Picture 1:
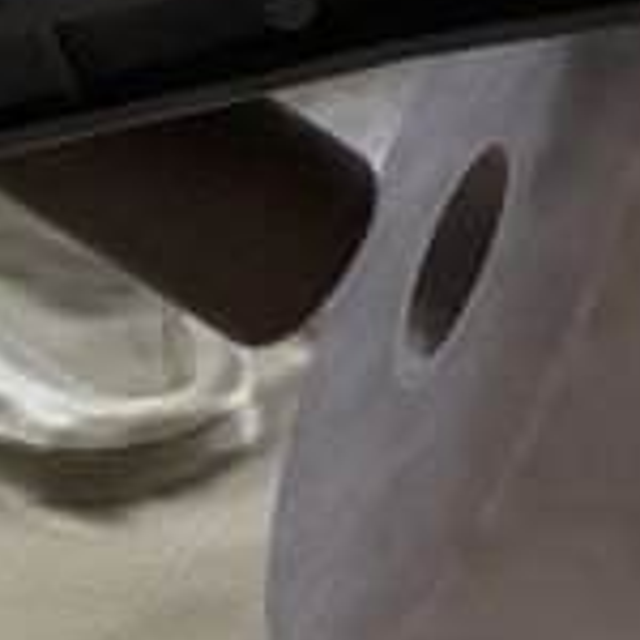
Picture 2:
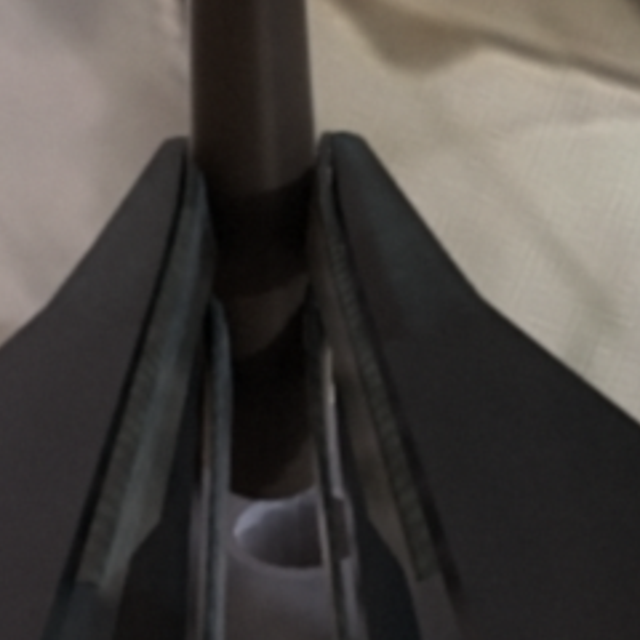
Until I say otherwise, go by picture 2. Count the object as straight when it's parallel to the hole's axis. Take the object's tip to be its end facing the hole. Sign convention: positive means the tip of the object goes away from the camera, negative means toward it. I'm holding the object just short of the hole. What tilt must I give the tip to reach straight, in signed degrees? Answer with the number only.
-12
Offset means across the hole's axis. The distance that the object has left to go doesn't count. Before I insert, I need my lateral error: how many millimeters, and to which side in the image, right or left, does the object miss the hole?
3 mm, left
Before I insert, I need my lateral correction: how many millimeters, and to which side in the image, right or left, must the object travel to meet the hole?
3 mm, right
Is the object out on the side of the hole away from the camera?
Yes
